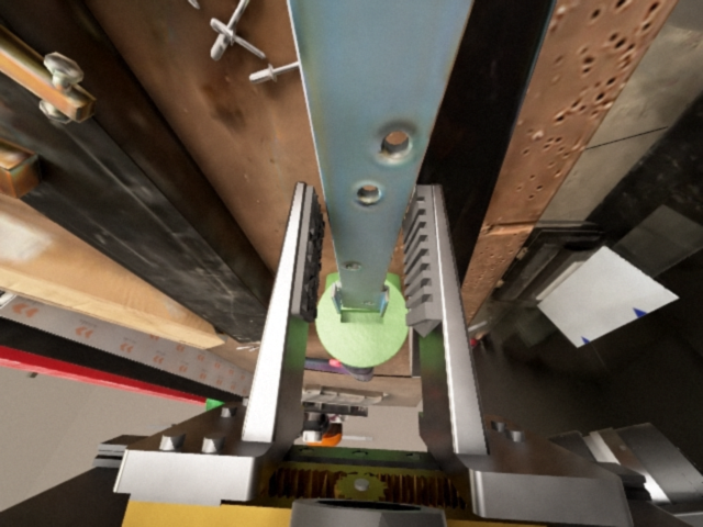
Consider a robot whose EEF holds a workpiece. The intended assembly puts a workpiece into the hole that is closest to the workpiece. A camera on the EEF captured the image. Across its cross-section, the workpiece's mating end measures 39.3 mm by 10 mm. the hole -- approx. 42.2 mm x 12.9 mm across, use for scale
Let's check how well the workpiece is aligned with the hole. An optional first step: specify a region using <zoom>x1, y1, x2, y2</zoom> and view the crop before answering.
<zoom>290, 220, 420, 350</zoom>
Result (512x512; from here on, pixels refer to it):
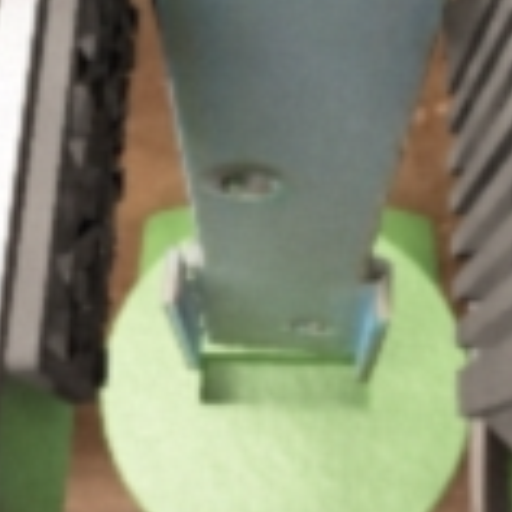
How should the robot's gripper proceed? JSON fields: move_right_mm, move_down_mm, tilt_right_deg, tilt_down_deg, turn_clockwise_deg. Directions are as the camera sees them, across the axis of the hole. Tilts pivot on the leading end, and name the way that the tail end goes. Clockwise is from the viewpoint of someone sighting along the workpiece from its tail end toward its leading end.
{"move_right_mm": 0.6, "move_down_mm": 0.1, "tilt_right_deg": -1, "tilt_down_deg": 2, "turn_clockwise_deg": -3}
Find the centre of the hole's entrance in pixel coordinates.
(284, 379)
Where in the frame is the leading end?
(280, 355)
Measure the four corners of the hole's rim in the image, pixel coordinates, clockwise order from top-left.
(201, 352), (368, 354), (369, 407), (199, 403)
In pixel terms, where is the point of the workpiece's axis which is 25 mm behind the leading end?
(280, 327)
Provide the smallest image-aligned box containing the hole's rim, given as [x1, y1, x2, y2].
[199, 352, 369, 407]
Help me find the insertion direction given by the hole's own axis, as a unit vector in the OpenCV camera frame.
[0.05, 0.37, 0.93]
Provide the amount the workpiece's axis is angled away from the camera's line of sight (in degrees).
13
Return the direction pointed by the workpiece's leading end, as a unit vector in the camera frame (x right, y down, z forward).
[0.03, 0.41, 0.91]
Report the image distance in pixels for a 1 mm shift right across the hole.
4.0
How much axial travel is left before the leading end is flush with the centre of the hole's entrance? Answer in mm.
Unclear when looking along the axis: probably 23 to 48 mm. A look from the side would help.
